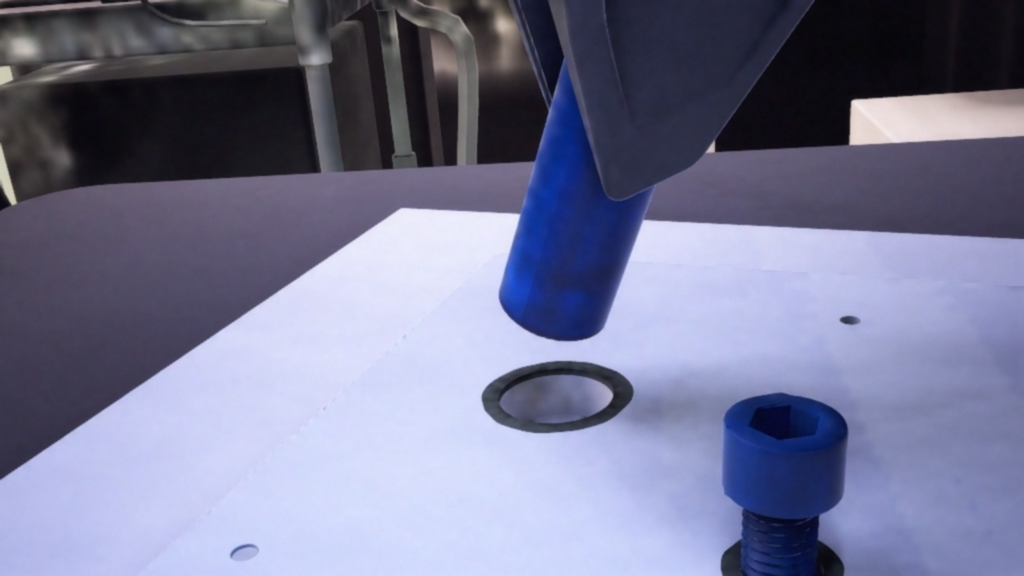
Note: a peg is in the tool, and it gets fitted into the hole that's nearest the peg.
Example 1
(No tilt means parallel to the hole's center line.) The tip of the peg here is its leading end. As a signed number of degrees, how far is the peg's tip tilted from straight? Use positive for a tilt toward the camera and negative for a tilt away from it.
-15°
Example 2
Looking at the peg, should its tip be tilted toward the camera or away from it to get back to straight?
toward
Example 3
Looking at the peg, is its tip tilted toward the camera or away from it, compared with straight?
away
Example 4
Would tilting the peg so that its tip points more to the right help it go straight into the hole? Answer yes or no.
yes
